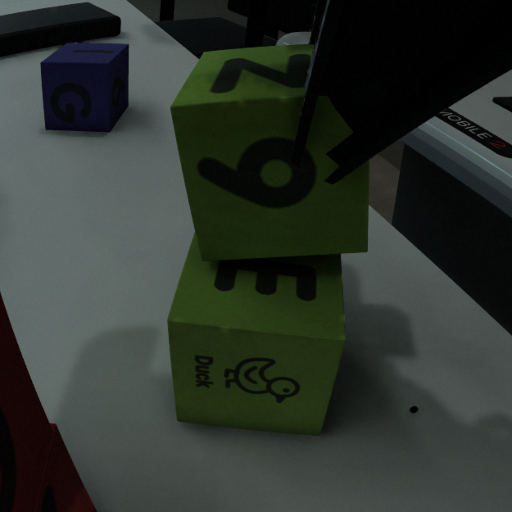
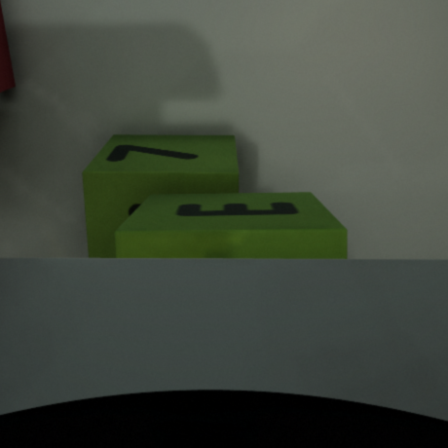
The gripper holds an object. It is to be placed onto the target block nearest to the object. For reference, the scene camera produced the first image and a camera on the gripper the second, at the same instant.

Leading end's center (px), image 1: [285, 211]
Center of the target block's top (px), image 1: [263, 272]
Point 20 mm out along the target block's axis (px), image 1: [269, 217]
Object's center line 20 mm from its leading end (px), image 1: [280, 157]
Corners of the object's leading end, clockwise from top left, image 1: [221, 178], [353, 171], [367, 253], [201, 262]
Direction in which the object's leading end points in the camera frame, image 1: [0.01, 0.77, 0.64]
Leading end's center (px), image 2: [231, 271]
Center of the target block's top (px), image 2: [162, 243]
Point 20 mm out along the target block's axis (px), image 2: [154, 274]
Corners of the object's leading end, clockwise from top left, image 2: [149, 194], [311, 191], [311, 347], [155, 346]
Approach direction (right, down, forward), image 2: [0.04, -0.30, 0.95]
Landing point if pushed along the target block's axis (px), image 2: [230, 258]
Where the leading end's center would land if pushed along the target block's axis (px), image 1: [282, 232]

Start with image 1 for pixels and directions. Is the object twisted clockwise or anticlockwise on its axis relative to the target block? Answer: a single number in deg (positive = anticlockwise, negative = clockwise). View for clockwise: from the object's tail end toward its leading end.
2

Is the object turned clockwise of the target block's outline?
No.

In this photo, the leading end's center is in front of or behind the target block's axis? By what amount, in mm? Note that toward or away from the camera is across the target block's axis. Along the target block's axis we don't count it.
22 mm behind

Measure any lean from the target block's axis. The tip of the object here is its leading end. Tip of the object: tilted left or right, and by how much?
Right by 11°

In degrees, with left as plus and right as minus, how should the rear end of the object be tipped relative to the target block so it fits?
-11°

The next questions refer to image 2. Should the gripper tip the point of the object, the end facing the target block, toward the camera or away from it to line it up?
Toward the camera

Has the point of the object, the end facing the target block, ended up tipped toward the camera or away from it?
Away from it
